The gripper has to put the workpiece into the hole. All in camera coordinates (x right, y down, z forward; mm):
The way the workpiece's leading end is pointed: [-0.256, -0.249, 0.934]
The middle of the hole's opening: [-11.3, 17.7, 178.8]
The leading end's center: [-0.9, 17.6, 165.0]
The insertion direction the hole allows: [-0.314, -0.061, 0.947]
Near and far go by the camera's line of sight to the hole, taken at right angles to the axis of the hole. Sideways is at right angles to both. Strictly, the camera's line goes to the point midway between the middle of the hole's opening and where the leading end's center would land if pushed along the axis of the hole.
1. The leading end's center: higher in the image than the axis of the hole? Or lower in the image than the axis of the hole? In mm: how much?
Higher, 3.7 mm
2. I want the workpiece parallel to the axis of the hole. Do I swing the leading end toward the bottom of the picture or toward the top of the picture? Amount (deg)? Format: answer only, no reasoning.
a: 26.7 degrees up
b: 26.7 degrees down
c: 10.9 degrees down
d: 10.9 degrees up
c
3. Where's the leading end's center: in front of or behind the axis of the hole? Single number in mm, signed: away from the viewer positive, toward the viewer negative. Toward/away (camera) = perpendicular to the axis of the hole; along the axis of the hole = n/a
+4.3
